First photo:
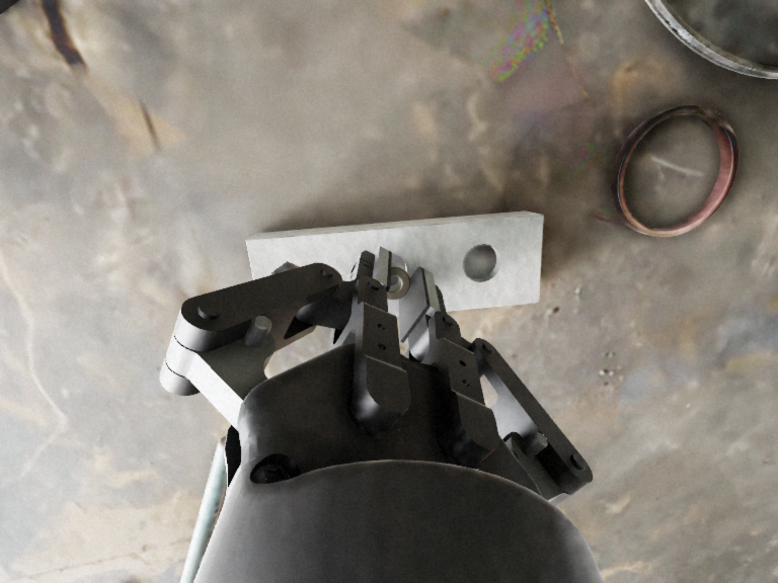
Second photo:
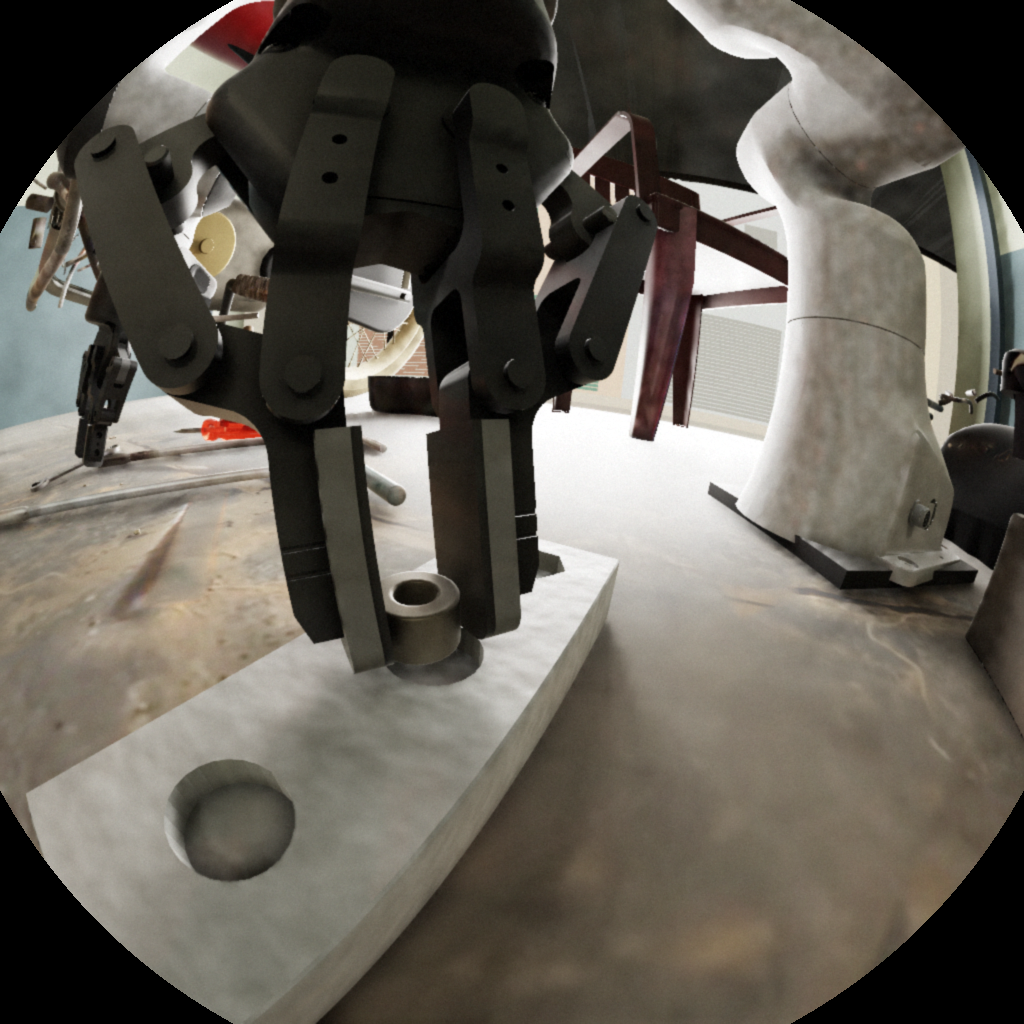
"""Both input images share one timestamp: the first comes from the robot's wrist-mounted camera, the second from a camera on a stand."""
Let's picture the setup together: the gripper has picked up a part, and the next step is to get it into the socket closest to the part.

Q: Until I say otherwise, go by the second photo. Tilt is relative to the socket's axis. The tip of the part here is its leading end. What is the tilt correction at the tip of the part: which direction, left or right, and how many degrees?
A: Left, 1.7°

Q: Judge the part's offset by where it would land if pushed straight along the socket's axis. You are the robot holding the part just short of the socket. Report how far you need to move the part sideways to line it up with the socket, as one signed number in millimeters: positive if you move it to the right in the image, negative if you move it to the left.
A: +2.9 mm

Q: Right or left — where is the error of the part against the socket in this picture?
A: Left

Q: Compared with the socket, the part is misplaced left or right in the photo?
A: Left
